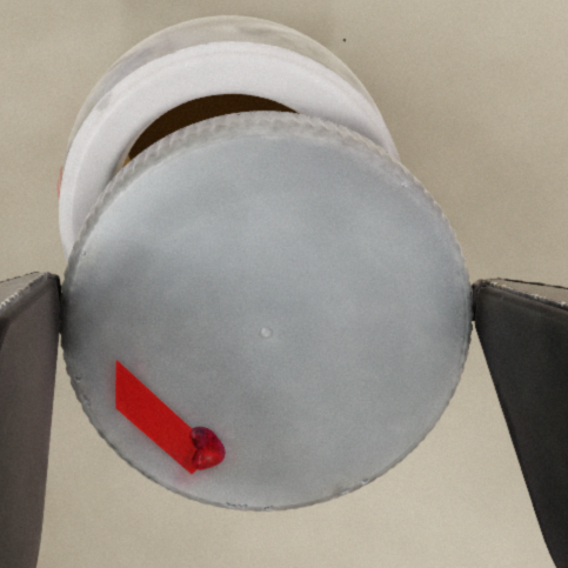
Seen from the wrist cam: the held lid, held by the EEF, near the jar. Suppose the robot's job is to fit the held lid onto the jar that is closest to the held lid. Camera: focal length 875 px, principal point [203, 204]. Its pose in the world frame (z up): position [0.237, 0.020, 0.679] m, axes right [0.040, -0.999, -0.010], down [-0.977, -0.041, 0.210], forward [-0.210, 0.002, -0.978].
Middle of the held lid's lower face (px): [262, 305]
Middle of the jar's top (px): [233, 222]
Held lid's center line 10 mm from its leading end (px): [267, 333]
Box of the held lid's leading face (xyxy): [66, 111, 457, 481]
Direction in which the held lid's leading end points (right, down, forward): [0.01, -0.22, 0.97]
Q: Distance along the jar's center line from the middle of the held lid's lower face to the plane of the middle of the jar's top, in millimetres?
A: Unclear from nearly end-on: roughly 0 to 8 mm. A look from the side would settle it.
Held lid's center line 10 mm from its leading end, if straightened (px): [266, 332]
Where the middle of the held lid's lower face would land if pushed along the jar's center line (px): [261, 301]
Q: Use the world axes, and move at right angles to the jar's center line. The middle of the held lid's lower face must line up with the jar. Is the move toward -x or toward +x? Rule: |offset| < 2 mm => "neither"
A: +x
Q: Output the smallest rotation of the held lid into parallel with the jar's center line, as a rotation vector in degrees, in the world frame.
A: [0, 1, 0]
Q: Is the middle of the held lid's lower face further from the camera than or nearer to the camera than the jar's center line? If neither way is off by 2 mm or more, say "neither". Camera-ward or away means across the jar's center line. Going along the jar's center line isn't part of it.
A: Further
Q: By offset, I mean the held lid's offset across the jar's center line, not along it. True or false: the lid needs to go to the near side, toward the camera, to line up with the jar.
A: True
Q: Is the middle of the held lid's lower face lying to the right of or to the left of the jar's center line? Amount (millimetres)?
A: Right, 2.2 mm
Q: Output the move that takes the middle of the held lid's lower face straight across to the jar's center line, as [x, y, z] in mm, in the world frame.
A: [10.5, 4.2, 0.0]
